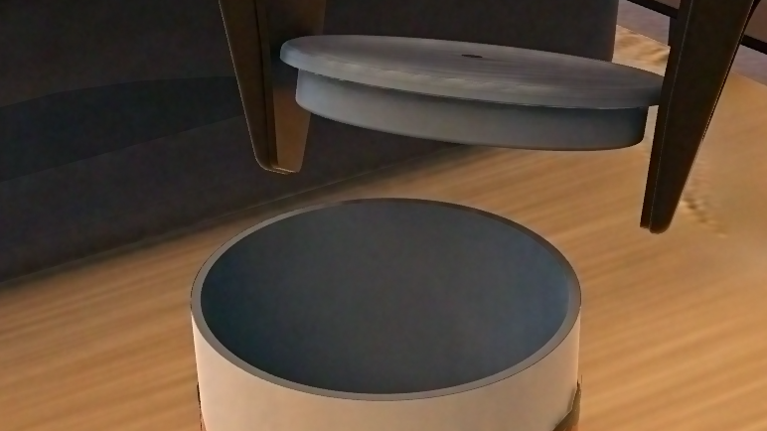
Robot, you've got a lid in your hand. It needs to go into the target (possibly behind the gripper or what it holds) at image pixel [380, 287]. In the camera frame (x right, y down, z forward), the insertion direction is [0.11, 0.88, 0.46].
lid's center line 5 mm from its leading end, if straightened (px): x=464, y=79
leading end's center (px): x=464, y=117
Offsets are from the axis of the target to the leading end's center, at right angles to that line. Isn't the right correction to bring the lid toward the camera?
Yes
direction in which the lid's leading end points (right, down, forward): [-0.08, 0.97, 0.23]
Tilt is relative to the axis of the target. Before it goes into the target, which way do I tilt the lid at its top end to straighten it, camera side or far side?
Camera side
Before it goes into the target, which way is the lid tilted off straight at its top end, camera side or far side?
Far side
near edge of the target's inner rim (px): x=376, y=395
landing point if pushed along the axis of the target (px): x=464, y=209
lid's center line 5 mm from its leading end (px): x=470, y=77
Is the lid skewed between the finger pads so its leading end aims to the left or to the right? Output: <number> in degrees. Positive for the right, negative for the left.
0
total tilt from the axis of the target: 18 degrees
